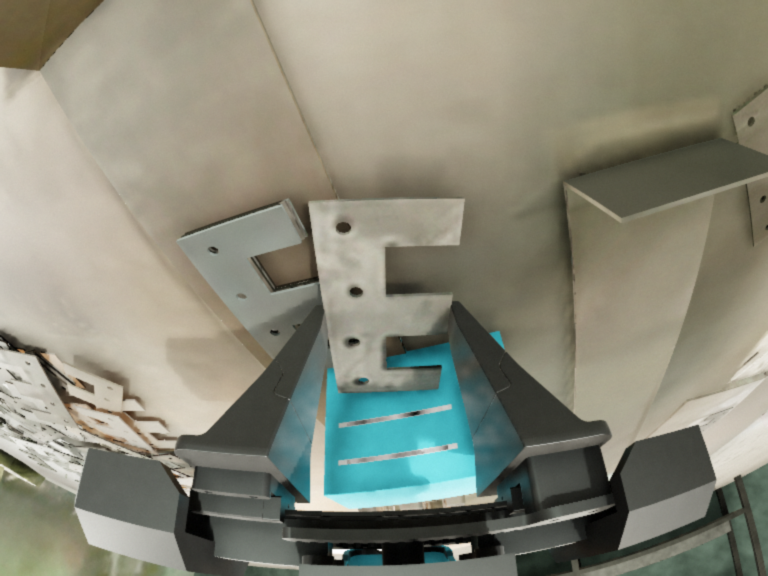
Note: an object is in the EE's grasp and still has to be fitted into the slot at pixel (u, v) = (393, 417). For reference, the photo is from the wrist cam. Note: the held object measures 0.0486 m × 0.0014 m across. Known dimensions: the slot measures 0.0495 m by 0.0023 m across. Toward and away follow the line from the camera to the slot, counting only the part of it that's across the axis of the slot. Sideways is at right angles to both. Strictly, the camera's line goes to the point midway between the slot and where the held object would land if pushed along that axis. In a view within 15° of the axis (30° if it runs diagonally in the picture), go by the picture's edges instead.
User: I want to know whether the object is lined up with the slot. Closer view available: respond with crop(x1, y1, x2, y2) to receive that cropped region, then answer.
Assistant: crop(190, 160, 520, 490)
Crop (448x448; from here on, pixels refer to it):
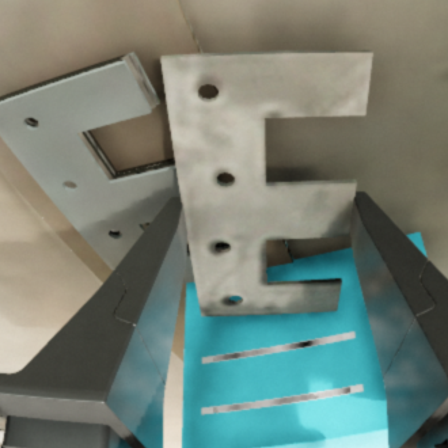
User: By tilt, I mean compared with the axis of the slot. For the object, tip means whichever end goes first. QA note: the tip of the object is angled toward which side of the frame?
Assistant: Left
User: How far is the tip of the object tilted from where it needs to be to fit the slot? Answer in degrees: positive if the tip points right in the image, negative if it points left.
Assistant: -17°
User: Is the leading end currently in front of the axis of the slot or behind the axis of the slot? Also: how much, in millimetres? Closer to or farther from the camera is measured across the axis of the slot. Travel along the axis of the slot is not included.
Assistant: behind, 8.0 mm
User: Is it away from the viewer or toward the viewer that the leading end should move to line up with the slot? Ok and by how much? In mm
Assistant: toward, 8.0 mm
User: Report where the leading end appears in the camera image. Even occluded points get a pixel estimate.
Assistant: (269,313)
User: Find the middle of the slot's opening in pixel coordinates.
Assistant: (276,349)
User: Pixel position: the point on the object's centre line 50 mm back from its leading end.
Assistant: (268,215)
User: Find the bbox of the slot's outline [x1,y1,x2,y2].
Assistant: [212, 334, 343, 361]
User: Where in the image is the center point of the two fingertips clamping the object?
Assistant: (273,201)
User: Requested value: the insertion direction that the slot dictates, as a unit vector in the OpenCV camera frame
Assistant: [0.28, 0.65, 0.70]
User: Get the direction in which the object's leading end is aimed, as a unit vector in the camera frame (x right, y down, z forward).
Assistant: [0.01, 0.76, 0.65]
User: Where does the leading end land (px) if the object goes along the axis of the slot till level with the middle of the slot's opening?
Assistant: (277,326)
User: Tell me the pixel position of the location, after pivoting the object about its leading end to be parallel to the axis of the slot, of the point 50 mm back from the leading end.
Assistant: (221,233)
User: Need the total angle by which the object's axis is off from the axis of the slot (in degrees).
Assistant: 17°
